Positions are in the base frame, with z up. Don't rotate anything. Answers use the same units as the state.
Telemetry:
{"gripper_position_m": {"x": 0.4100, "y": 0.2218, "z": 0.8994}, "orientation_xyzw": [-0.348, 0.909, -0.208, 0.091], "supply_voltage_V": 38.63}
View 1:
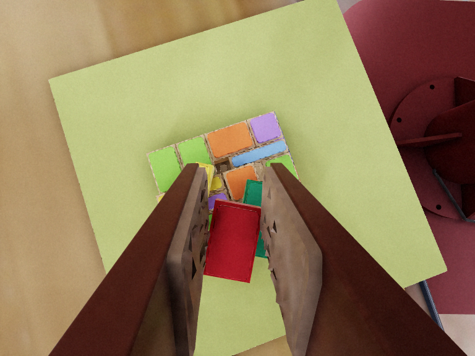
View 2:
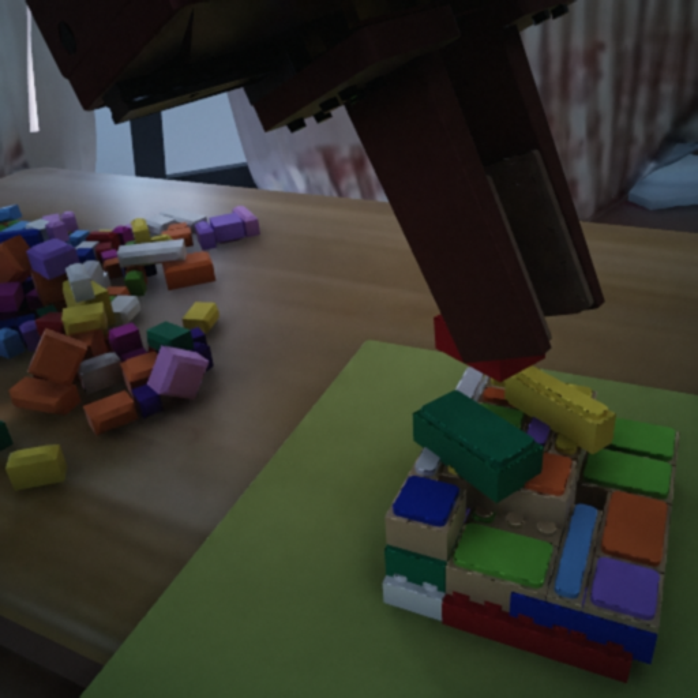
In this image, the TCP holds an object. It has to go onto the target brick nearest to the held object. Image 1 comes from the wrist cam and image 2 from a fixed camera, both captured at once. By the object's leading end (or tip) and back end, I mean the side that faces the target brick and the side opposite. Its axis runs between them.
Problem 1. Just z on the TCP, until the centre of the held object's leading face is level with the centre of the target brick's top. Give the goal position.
{"x": 0.4100, "y": 0.2218, "z": 0.8857}
